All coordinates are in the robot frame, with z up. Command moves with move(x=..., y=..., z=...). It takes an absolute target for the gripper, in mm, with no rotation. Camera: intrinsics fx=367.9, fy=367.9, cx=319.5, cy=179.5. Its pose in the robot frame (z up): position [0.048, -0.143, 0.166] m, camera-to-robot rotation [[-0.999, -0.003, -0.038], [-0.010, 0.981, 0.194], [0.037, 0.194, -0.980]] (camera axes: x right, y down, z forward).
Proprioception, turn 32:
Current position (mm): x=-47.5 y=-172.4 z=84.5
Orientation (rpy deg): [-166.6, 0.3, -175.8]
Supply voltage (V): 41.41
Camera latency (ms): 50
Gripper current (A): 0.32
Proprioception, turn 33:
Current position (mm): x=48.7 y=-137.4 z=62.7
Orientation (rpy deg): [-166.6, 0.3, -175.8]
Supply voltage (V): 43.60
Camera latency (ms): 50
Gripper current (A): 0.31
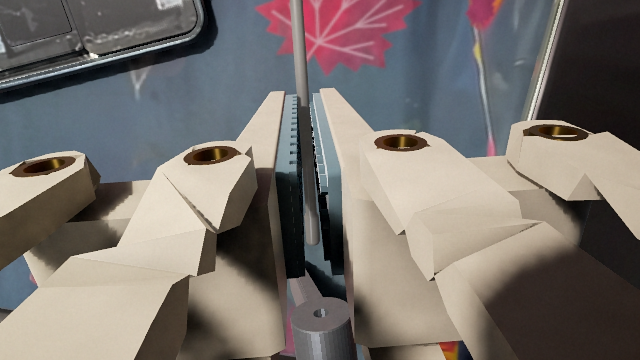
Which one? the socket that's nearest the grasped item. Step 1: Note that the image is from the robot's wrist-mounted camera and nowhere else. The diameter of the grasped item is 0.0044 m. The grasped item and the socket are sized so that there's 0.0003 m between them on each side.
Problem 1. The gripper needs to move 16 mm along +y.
move(x=48.7, y=-121.4, z=62.7)
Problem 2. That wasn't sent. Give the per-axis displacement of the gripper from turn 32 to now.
x=96.2 y=35.0 z=-21.8
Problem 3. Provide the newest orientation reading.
[-166.6, 0.3, -175.8]
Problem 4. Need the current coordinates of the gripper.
x=48.7 y=-137.4 z=62.7
